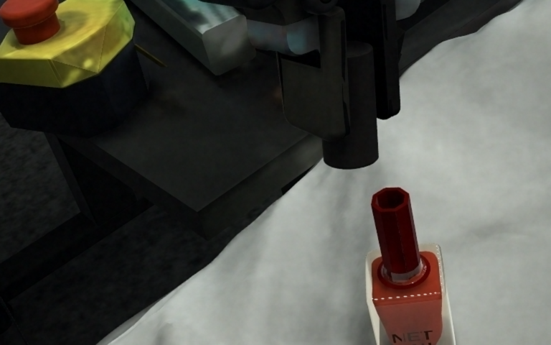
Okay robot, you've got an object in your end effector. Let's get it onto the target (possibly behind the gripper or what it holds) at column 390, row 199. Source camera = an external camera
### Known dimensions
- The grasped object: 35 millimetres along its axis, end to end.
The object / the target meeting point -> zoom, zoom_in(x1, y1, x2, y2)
zoom_in(270, 120, 440, 290)
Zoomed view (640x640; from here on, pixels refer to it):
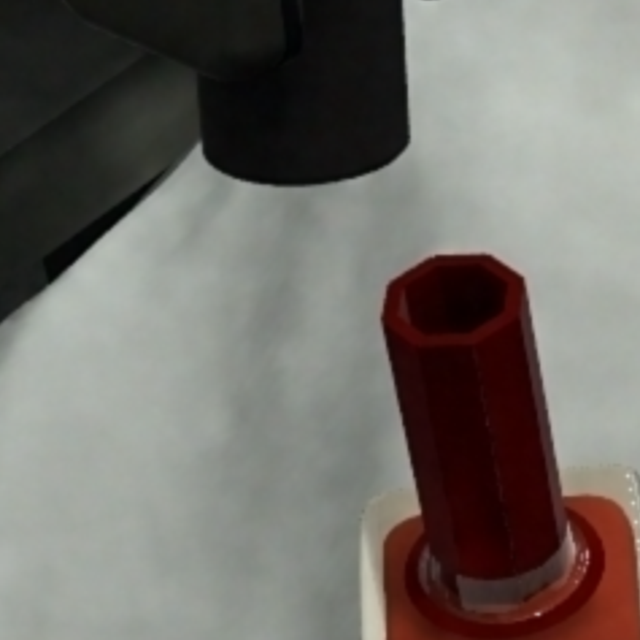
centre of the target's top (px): (452, 299)
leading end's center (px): (305, 145)
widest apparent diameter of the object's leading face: 208 px
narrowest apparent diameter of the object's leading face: 81 px
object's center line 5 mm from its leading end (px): (302, 88)
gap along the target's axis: 22 mm
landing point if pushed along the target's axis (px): (350, 352)
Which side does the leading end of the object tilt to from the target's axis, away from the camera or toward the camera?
toward
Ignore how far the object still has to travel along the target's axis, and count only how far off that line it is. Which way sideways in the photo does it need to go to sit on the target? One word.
right
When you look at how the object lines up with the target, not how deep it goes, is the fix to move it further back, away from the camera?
Yes
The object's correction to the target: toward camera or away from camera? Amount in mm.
Away from camera, 4 mm.
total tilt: 15°
